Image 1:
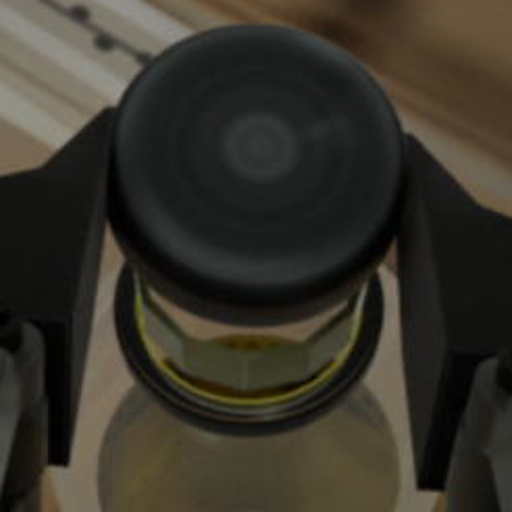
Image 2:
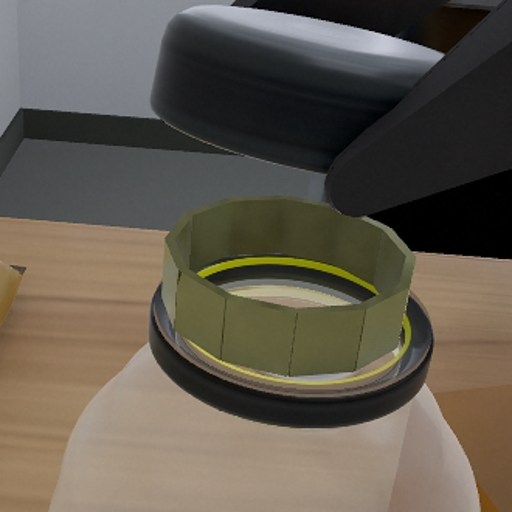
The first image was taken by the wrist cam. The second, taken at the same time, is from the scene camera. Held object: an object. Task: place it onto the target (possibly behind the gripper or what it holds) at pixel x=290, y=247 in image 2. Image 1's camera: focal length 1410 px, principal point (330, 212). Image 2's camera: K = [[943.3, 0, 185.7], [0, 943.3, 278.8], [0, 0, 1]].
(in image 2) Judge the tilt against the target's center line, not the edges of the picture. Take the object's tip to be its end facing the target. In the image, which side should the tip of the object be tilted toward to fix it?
Right
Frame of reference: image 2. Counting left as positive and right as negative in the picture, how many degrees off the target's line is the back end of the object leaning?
-6.0°
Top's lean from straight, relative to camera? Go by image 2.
9.0° away from the camera.
